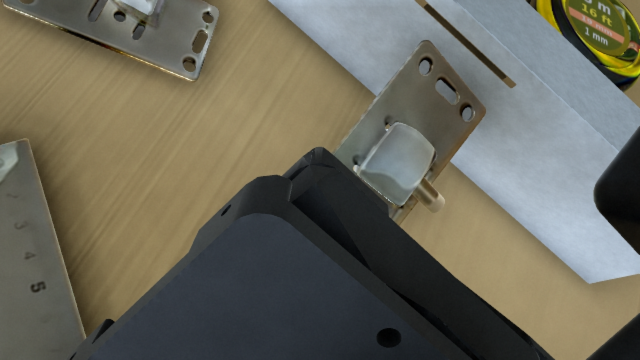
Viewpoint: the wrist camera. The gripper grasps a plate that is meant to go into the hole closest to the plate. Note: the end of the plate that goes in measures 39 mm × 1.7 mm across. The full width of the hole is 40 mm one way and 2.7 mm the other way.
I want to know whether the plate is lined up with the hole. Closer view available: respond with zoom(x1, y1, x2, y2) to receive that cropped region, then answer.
zoom(340, 0, 600, 260)
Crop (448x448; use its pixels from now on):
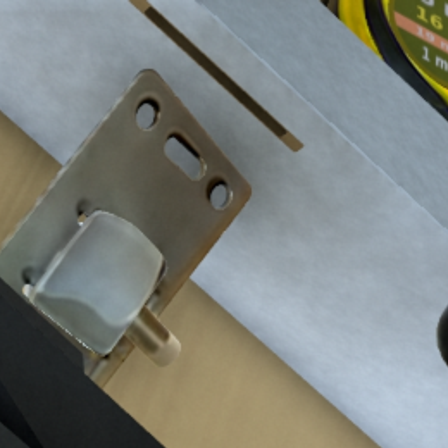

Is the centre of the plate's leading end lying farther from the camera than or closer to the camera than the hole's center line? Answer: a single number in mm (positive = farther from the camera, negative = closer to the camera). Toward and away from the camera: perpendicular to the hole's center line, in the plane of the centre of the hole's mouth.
-2.3

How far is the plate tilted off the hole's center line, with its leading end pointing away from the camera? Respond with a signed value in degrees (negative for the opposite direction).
-26

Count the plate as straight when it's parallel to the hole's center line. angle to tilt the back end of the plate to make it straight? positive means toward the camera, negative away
+26°

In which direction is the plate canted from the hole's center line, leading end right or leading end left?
right

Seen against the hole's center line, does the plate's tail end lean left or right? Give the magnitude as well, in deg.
3° left

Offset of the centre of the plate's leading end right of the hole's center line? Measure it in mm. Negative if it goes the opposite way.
4.3

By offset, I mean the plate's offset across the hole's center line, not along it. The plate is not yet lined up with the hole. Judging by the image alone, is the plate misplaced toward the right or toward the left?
Toward the right

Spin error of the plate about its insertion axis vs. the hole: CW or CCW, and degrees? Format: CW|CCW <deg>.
CW 22

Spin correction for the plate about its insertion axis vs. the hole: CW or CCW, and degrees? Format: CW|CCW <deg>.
CCW 22

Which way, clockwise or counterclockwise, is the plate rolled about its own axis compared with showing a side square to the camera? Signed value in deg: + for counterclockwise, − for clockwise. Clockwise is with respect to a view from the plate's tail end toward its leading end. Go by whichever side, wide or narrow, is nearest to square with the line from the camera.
-33

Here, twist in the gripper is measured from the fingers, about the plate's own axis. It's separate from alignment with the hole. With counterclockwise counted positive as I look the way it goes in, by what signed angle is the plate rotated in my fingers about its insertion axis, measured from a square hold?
-12°

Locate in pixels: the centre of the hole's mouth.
[216, 72]

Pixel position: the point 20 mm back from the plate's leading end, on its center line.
[143, 204]

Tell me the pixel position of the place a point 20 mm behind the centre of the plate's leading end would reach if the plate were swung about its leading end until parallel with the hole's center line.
[161, 190]

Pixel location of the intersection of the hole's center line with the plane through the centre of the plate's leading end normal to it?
[181, 122]

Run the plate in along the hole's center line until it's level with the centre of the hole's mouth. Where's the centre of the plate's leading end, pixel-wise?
[238, 76]
